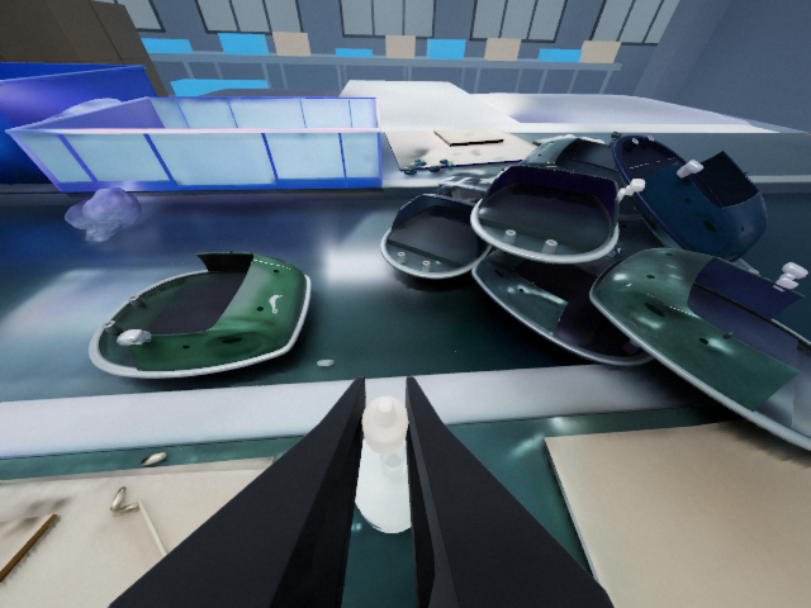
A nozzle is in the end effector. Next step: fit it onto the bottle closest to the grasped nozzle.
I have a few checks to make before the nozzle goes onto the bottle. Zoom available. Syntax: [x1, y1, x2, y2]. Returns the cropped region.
[310, 360, 470, 520]
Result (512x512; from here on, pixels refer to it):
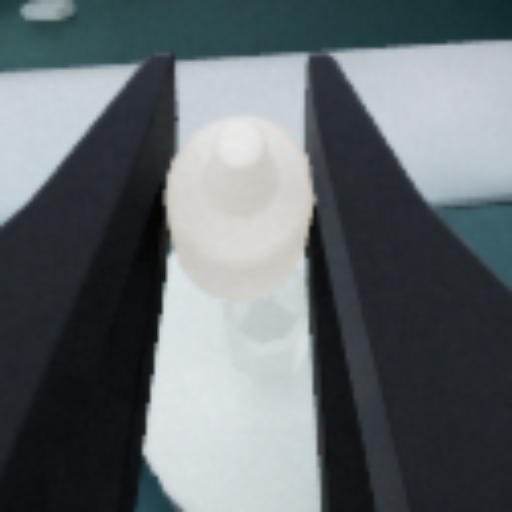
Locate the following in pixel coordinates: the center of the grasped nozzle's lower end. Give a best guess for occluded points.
[240, 225]
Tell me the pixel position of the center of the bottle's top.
[266, 303]
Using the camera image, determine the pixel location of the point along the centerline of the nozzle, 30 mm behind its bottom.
[232, 155]
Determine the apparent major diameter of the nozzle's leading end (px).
147 px
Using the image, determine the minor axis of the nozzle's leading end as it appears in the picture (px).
135 px
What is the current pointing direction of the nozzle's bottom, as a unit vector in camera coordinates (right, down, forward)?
[-0.04, 0.61, 0.79]
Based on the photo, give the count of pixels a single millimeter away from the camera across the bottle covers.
7.8
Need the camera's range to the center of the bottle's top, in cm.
13.7 cm
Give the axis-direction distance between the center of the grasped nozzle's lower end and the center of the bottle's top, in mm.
20.9 mm
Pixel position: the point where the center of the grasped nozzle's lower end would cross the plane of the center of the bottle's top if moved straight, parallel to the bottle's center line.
[245, 278]
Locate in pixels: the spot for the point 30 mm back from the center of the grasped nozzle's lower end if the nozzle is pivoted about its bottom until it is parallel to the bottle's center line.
[230, 117]
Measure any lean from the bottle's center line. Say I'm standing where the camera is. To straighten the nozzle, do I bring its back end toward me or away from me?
Away
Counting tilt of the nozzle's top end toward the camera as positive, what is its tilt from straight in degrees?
7°
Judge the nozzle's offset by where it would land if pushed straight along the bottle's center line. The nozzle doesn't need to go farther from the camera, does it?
No, it doesn't.
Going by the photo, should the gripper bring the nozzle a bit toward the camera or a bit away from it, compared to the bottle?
A bit toward the camera, 3.6 mm.
